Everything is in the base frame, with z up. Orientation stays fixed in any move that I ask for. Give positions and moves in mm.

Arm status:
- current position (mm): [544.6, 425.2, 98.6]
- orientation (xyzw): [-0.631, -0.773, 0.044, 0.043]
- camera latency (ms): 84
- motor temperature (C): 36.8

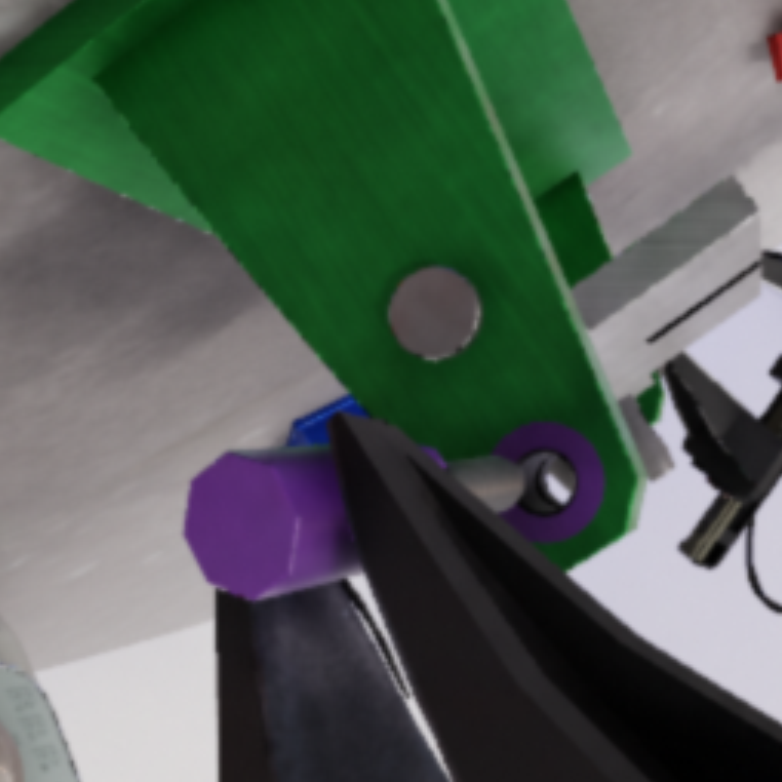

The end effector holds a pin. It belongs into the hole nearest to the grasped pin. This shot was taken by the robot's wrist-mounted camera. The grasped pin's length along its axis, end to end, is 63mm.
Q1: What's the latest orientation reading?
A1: [-0.631, -0.773, 0.044, 0.043]
